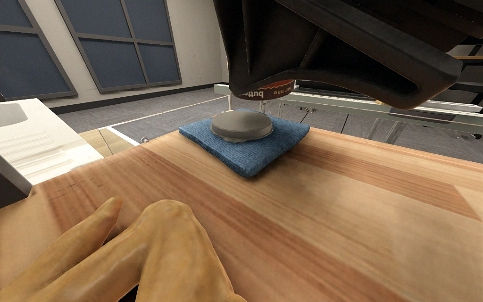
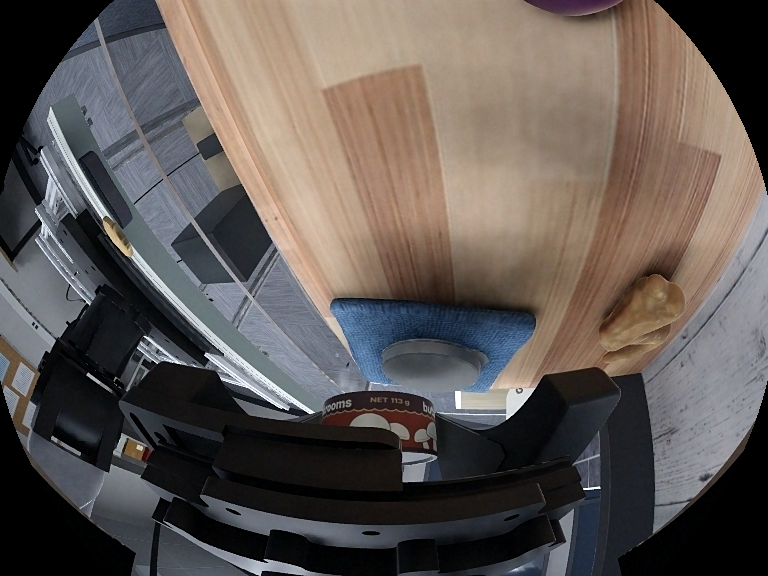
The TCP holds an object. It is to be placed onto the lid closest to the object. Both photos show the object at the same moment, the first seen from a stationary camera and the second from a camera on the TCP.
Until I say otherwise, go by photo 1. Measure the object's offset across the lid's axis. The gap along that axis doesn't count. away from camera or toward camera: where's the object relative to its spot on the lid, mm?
away from camera, 19.6 mm
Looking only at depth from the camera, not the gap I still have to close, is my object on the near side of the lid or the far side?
It's on the far side.
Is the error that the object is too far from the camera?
Yes
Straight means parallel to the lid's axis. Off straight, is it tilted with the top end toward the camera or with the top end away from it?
Top toward
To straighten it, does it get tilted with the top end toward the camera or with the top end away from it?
Top away
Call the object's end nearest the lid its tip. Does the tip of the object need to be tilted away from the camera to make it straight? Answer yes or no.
no
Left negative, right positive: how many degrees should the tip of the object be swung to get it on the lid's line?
-4.6°
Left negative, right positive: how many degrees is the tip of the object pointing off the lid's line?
4.6°
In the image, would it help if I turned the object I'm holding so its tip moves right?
No
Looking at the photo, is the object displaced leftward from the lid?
No
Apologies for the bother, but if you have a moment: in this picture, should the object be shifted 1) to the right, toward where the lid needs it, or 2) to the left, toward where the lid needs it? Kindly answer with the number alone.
2
